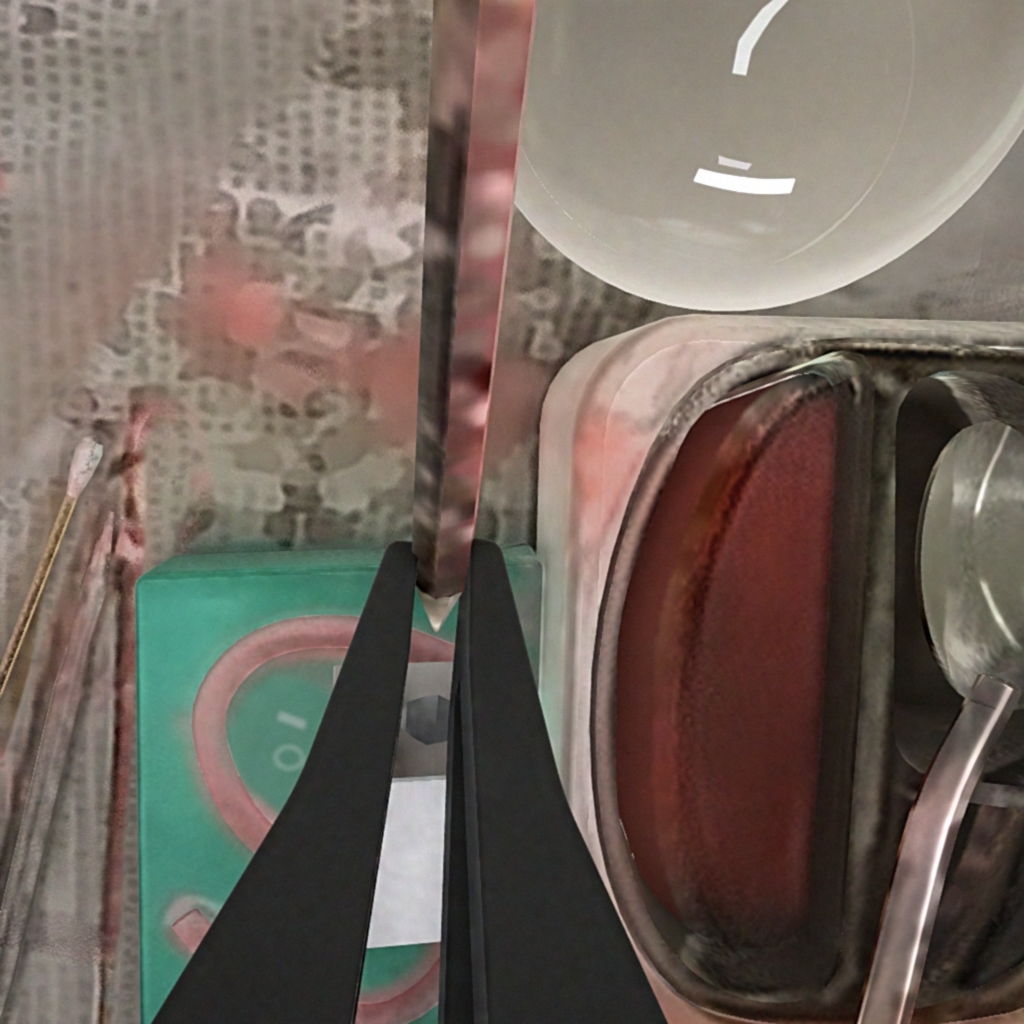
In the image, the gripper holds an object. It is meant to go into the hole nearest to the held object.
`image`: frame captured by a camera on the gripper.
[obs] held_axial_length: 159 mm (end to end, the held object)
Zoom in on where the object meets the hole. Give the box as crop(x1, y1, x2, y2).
crop(290, 420, 650, 780)
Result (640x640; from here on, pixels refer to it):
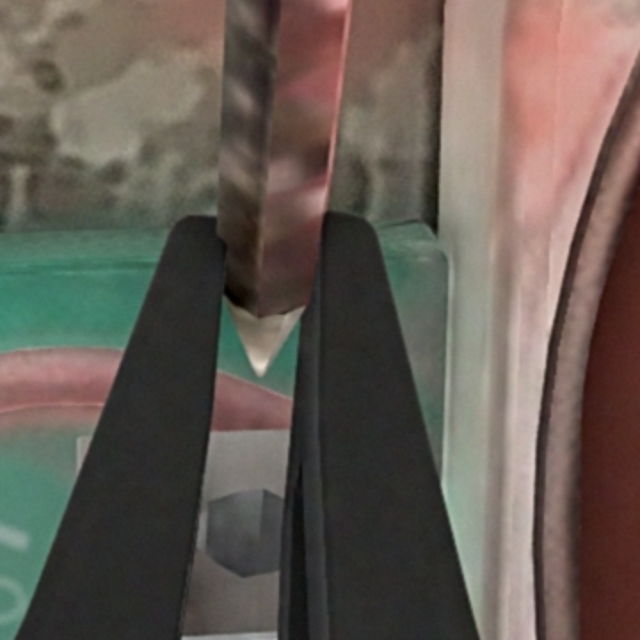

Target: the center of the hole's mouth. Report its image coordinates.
(253, 531)

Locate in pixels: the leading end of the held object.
(260, 371)

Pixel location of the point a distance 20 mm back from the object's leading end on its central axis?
(274, 196)

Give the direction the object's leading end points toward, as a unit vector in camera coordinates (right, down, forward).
[-0.11, 0.65, 0.75]

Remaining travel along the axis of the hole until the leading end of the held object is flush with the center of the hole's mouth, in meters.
0.0142 m

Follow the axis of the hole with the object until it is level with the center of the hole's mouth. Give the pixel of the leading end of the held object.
(249, 506)

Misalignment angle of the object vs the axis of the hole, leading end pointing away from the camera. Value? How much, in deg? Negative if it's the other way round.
13.6

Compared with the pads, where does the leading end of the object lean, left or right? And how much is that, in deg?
right, 2.2°

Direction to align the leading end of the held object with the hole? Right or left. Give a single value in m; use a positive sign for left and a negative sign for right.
-0.0005

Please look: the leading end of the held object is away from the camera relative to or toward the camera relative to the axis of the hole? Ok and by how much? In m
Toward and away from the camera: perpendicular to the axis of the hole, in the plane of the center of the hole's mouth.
away, 0.0025 m

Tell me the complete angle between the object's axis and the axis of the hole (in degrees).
13.6°
